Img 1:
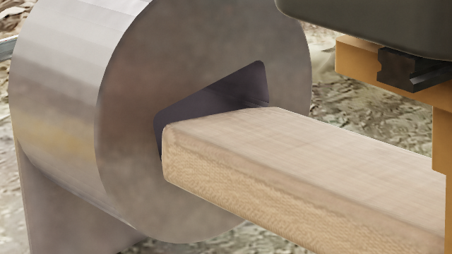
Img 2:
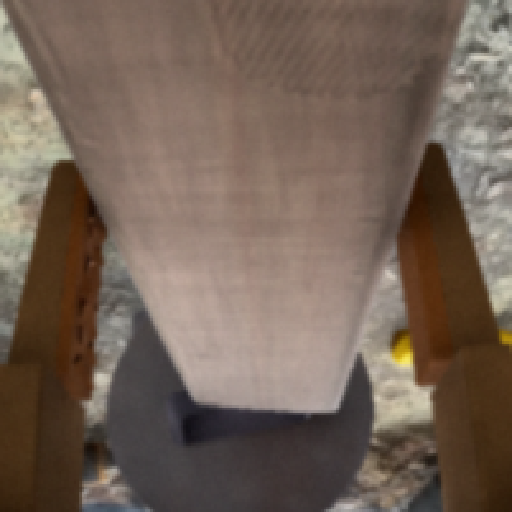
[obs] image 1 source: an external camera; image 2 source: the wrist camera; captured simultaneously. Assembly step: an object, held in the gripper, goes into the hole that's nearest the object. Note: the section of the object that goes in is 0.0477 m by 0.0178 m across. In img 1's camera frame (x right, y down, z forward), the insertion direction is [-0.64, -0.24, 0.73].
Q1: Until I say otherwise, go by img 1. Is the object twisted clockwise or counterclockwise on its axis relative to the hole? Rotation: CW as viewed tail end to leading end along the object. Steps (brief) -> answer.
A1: Across its leading end, its midline runs from [208, 158] to [209, 114]
Matched to the hole, that would run from [213, 156] to [204, 116]
So it's rolled about 16° clockwise
So: Clockwise
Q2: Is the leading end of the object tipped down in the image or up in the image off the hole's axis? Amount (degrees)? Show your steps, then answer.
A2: Leading end at [208, 136]
50 mm back along its center line: [318, 178]
If it were straight, that would be at [319, 180]
The difference has a component of 1.7 px up in the image
At about 3.53 px/mm, that's 1.7 / 3.53 = 0.5 mm
Its tail end leans asin(0.5 / 50) = 1° that way, so its leading end points down in the image
So: 1° down
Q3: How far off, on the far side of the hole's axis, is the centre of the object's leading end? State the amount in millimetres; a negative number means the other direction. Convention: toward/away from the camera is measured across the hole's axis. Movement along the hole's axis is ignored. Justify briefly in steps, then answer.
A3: Img 1: leading end at [208, 136], hole at [214, 111]
Img 2: leading end at [268, 389], hole at [238, 407]
Let g be the gap along the axis, d the offset away from img 1's camera, and s the offset downward in img 1
s ≈ 8.4 mm
In img 1 it looks 1.1 mm out along the axis: 0.67 g + 0.74 d - 0.01 s = 1.1
In img 2 it looks 11.2 mm across the axis (right is positive): -0.68 d + 0.73 s = 11.2
Solving: g = 10.0 mm, d = -7.5 mm
So: -7.5
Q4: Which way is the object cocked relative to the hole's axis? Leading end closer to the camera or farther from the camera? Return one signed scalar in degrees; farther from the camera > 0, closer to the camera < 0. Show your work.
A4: If it were straight, the object would be seen about 43° from end-on
It's seen about 42° from end-on
Its tail end leans 43 - 42 = 1° closer to the camera, so its leading end points farther from the camera
So: 1
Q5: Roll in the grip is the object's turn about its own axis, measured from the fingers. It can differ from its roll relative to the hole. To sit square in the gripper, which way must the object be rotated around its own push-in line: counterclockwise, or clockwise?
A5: It must be rotated counterclockwise, by 6 degrees.
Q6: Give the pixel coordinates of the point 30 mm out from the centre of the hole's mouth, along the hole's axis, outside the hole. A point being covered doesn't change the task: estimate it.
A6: [274, 133]
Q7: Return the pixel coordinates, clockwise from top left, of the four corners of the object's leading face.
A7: [159, 123], [254, 105], [253, 148], [159, 169]
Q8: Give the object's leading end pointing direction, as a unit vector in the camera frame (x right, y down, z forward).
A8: [-0.63, -0.23, 0.74]
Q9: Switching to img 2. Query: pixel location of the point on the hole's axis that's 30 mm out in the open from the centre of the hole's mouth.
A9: [230, 383]
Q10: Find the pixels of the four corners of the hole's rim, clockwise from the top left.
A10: [164, 393], [301, 366], [314, 419], [172, 447]
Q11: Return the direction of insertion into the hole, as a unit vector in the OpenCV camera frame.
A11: [0.05, 0.44, 0.90]
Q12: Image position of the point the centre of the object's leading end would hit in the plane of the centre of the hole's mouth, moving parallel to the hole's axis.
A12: [269, 396]
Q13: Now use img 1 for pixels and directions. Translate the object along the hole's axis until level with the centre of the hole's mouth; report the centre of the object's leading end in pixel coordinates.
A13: [189, 128]
